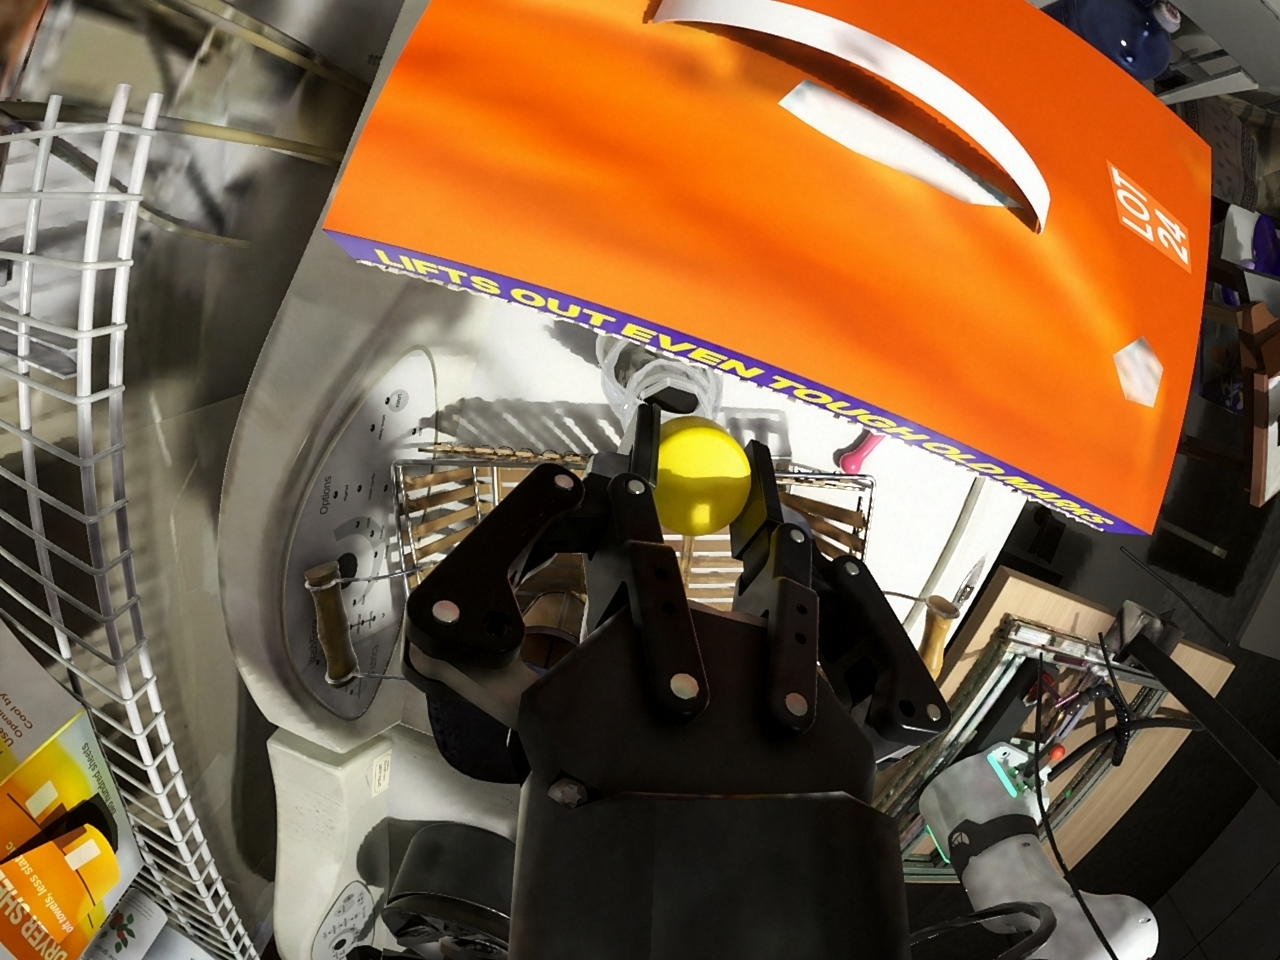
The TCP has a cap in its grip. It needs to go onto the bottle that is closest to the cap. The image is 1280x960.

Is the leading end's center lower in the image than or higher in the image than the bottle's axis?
lower

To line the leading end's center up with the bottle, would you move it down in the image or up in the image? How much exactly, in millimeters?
8.7 mm up

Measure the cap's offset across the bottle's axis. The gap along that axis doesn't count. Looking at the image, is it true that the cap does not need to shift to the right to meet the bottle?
Yes

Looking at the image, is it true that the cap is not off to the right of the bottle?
No

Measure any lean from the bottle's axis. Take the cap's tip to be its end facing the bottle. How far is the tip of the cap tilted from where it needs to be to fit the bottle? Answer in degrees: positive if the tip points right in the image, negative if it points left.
-8°

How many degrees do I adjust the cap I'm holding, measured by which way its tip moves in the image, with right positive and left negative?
8°
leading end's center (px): x=689, y=469
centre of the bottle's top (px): x=672, y=422
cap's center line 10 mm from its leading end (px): x=695, y=478
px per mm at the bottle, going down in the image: 2.6

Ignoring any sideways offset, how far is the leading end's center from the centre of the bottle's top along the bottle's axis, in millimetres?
Unclear from nearly end-on: probably 26 to 49 mm. A side view would help.
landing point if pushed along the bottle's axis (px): x=685, y=444
